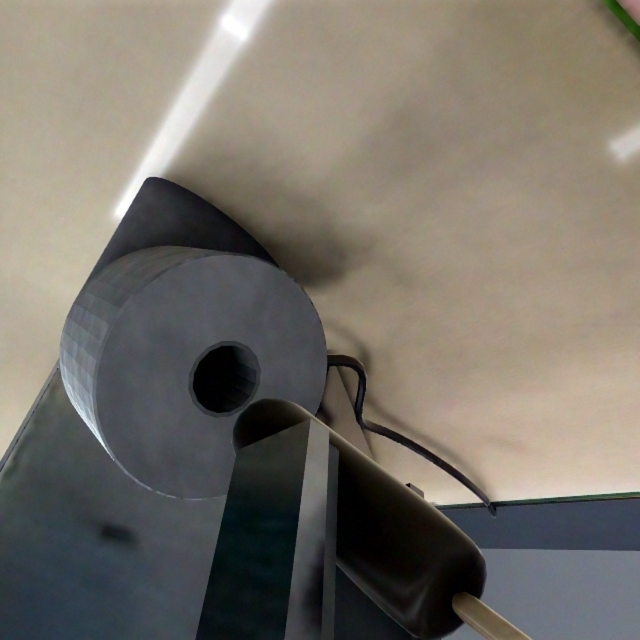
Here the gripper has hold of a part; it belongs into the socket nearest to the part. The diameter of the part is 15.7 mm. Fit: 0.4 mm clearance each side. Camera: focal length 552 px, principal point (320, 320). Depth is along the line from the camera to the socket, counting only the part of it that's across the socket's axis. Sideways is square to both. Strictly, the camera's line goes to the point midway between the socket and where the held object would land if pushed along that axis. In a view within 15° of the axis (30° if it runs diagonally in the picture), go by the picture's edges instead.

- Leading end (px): (260, 427)
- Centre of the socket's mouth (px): (225, 379)
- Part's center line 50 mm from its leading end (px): (436, 581)
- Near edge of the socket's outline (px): (198, 362)
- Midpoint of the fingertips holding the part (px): (334, 477)
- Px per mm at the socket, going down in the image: 4.2
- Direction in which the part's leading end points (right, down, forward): [-0.52, -0.22, 0.83]
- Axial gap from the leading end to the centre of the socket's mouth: 25.7 mm
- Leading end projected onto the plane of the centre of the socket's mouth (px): (207, 393)
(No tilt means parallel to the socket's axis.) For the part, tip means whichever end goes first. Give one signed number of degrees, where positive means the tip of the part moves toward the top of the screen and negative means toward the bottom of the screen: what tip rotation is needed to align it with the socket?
-5
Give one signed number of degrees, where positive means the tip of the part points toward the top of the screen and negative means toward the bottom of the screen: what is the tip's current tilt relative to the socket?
5
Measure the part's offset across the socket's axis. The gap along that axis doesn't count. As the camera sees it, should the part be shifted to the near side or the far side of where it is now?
the far side
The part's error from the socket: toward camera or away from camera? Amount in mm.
Toward camera, 2.1 mm.
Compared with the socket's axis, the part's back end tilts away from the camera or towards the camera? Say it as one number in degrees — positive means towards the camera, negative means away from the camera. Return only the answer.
0
